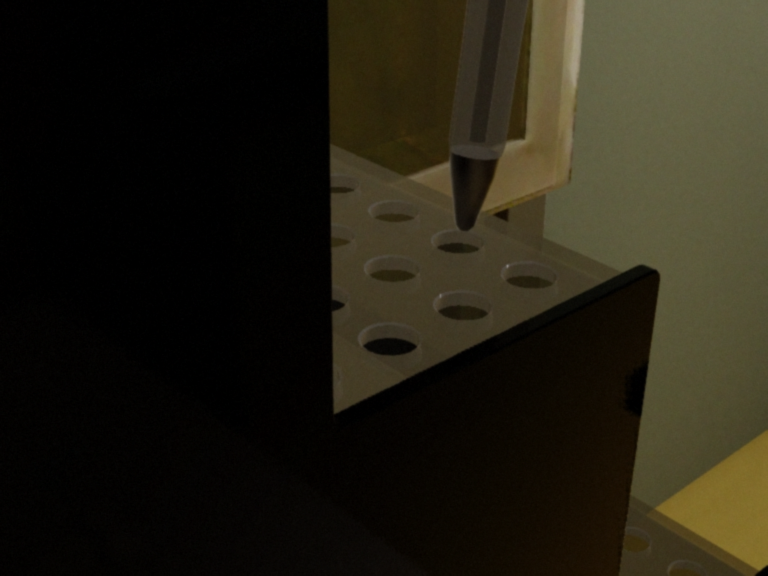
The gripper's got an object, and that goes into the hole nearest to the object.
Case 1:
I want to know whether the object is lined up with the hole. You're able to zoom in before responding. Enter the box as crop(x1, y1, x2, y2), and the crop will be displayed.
crop(270, 50, 590, 370)
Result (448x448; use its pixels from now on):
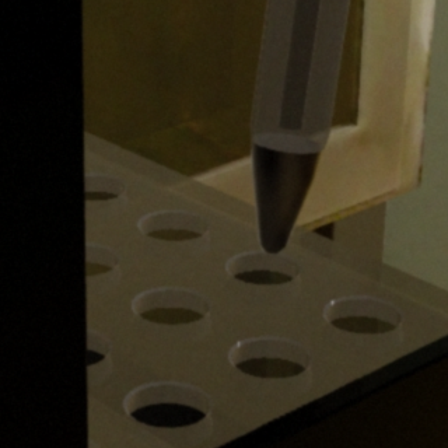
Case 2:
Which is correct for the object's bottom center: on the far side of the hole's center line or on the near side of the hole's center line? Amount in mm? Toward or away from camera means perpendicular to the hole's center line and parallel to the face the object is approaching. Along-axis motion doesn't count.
far side, 0.5 mm
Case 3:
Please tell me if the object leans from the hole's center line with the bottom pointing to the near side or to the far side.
near side
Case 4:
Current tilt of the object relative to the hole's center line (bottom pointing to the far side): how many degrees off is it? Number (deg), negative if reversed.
-8
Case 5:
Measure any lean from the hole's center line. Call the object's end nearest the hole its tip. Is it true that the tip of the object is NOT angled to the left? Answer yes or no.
no
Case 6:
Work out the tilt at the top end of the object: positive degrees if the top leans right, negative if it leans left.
+6°
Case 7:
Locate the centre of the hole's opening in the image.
(270, 357)
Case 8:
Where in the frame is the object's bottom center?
(271, 251)
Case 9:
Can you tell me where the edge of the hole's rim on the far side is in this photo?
(271, 338)
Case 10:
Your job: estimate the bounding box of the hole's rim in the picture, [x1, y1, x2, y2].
[231, 338, 310, 377]
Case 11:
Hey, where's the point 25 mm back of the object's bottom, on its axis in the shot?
(298, 67)
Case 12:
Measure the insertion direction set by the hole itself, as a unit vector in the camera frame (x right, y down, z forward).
[0.01, 0.87, 0.48]
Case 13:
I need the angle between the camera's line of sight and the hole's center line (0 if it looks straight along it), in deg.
60 degrees
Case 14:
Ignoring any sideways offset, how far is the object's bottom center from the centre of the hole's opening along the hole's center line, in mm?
16.2 mm
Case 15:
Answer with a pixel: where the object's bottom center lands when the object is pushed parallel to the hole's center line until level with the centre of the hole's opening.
(268, 355)
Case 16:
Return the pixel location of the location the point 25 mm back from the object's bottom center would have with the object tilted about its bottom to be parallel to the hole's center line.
(276, 73)
